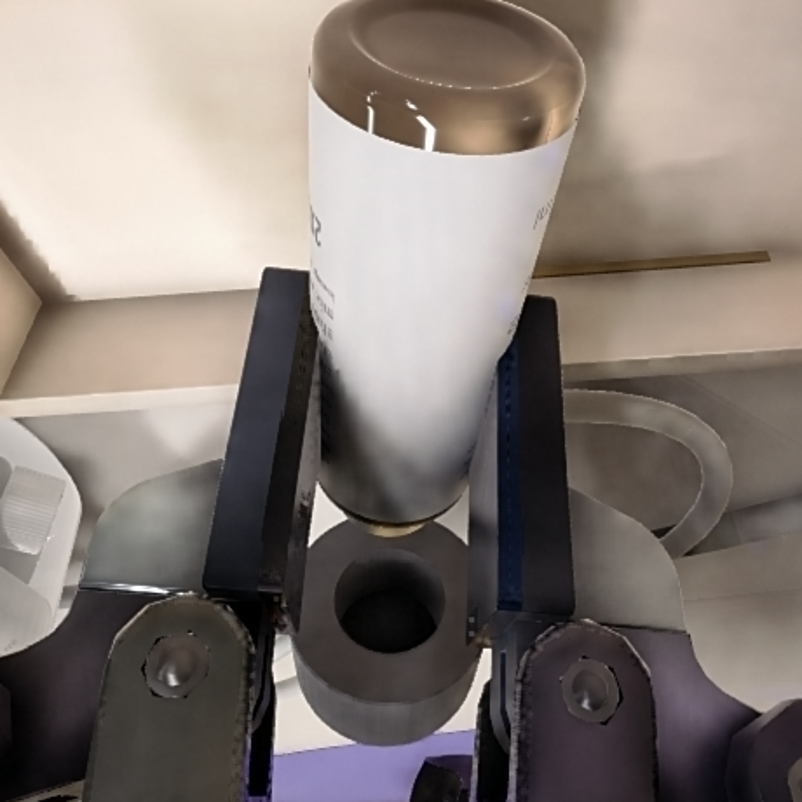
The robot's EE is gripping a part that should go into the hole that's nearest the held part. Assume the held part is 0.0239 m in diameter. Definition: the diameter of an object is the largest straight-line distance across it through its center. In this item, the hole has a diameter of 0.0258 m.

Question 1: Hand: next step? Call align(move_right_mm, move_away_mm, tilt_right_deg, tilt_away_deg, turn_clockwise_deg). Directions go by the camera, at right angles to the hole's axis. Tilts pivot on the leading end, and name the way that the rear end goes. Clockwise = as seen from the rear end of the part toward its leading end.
align(1.4, 11.3, -3, 1, 0)
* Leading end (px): [388, 491]
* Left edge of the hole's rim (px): [333, 595]
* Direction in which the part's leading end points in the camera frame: [-0.11, 0.65, 0.75]
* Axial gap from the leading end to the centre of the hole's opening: 62 mm
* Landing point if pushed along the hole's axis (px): [381, 646]
